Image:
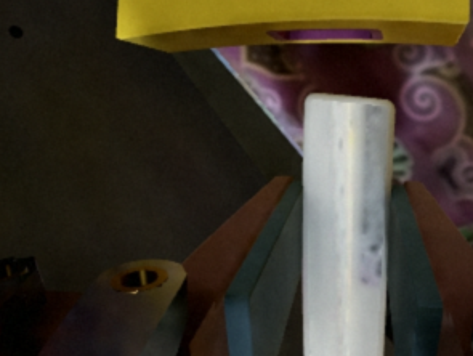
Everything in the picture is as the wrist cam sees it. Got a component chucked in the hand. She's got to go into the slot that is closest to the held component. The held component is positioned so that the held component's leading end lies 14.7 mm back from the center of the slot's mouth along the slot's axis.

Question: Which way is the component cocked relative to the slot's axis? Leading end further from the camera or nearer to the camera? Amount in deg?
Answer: 0°

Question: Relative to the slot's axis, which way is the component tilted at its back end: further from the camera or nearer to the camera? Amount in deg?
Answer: 0°

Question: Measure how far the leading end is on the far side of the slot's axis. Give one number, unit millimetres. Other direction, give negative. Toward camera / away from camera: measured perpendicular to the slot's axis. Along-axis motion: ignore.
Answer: -4.7

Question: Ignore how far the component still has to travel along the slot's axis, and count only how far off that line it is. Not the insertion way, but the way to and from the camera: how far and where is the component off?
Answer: 4.7 mm too close to the camera

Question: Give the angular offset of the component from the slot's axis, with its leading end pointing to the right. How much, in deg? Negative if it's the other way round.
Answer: +1

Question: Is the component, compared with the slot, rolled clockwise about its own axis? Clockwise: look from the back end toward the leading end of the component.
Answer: Yes

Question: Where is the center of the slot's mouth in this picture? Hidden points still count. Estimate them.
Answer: (325, 34)

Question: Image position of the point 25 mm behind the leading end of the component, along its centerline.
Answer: (345, 205)

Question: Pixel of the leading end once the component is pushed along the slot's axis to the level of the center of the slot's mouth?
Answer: (351, 31)
